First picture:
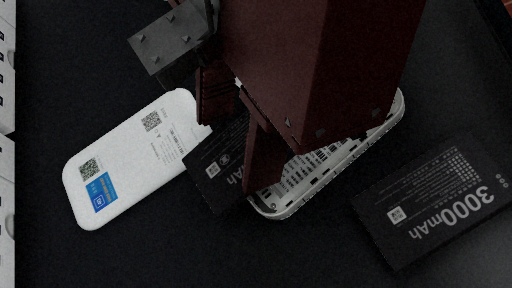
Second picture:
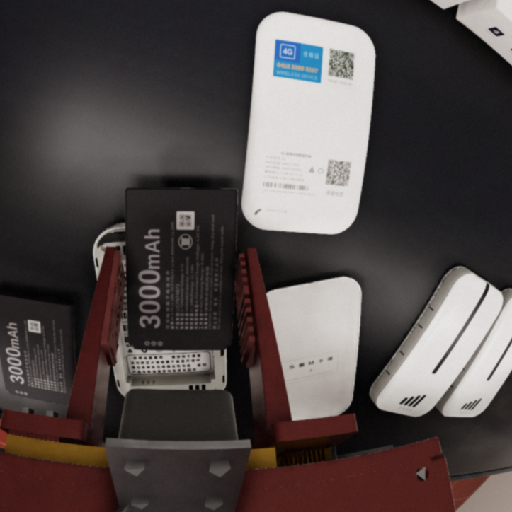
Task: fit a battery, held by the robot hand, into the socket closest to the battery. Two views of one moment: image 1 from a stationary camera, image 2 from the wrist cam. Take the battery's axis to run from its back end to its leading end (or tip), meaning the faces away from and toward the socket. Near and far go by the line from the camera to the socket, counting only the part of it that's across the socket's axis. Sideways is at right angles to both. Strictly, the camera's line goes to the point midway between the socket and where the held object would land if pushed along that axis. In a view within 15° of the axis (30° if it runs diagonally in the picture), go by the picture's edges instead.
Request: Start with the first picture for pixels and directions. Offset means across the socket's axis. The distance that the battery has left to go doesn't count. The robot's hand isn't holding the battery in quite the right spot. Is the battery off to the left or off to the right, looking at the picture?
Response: It's off to the left.

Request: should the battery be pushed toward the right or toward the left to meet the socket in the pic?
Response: toward the right

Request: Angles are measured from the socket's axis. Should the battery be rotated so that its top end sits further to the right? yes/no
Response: yes

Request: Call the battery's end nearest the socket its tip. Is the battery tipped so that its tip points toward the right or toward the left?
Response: Its tip points toward the right.

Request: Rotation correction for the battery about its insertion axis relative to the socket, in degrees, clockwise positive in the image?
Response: -5
